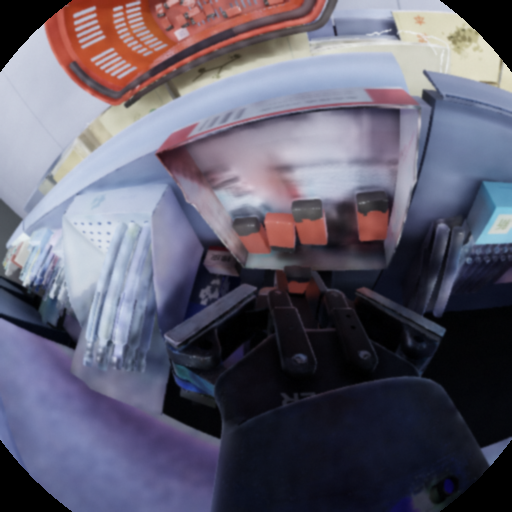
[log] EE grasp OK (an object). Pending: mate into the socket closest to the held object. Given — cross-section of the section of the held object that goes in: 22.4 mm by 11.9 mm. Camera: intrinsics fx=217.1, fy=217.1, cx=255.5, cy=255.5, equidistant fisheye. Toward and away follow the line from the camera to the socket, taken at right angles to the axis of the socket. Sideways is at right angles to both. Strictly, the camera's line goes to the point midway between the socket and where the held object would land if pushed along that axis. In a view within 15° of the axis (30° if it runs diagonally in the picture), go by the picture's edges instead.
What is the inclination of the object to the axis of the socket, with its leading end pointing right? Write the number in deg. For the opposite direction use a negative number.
-13

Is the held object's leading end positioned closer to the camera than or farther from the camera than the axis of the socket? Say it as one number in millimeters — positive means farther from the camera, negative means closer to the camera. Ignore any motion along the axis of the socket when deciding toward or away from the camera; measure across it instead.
1

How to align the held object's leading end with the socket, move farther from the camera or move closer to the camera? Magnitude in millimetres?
Closer, 1 mm

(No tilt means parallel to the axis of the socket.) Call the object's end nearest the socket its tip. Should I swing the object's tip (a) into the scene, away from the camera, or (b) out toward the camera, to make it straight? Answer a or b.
b

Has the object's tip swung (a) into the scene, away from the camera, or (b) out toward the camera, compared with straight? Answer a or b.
a

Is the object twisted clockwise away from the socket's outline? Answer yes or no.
No

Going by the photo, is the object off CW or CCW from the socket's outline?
It's off 7° CCW.
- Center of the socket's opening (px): (293, 290)
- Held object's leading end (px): (291, 287)
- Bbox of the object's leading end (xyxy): [279, 281, 303, 293]
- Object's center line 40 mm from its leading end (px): (297, 272)
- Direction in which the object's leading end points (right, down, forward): [0.04, 0.40, 0.91]
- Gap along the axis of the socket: 7 mm
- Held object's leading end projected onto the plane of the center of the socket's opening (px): (293, 290)
